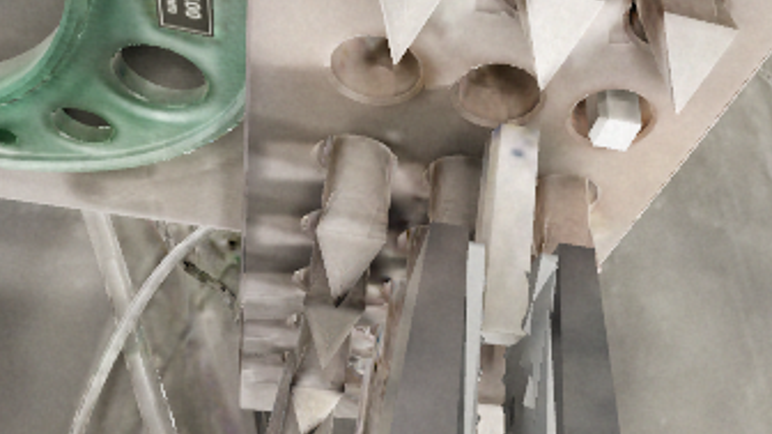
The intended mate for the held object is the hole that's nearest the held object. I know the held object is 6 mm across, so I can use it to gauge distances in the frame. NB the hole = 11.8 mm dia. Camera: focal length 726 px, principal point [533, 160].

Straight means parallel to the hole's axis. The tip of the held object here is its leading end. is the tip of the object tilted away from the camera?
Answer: no
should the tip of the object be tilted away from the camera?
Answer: yes
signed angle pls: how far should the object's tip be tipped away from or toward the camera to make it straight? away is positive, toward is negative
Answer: +10°
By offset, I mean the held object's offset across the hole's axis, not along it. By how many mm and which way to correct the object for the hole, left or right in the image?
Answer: 2 mm left
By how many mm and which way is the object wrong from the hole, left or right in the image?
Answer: 2 mm right
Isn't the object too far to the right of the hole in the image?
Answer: Yes
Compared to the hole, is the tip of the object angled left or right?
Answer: Right.
